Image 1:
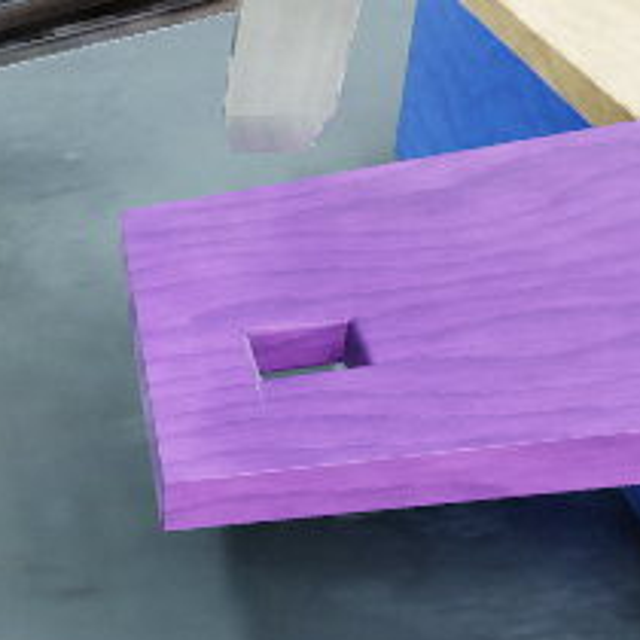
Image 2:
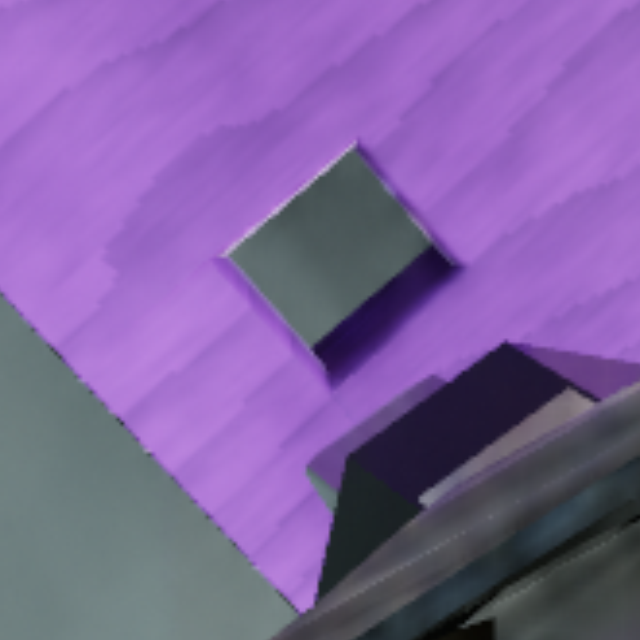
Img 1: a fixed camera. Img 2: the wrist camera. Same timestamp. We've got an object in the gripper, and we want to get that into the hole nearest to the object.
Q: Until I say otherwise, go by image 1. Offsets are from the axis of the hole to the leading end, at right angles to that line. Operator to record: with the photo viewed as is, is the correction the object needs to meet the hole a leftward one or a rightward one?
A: Rightward
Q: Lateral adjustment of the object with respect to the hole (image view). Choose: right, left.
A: Right
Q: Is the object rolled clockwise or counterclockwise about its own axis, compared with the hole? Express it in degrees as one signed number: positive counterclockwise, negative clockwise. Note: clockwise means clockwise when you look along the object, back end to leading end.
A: -8
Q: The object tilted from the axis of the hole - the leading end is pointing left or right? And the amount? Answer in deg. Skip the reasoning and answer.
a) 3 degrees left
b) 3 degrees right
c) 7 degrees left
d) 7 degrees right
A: c
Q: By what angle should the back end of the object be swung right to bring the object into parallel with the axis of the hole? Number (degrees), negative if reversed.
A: -7
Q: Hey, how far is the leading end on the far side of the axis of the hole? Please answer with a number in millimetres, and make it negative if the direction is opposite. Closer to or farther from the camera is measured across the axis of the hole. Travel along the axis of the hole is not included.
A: -2.7
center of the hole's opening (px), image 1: (306, 345)
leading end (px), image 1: (269, 141)
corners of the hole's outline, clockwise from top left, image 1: (245, 330), (351, 315), (373, 363), (259, 377)
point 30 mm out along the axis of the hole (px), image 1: (338, 57)
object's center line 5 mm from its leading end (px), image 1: (280, 86)
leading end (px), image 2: (386, 466)
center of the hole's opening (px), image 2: (344, 264)
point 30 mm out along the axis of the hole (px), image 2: (474, 418)
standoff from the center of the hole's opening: 24.0 mm
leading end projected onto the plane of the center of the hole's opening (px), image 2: (290, 339)
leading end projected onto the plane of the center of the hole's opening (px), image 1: (253, 360)
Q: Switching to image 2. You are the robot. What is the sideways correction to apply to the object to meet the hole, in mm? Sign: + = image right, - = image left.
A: +4.0 mm
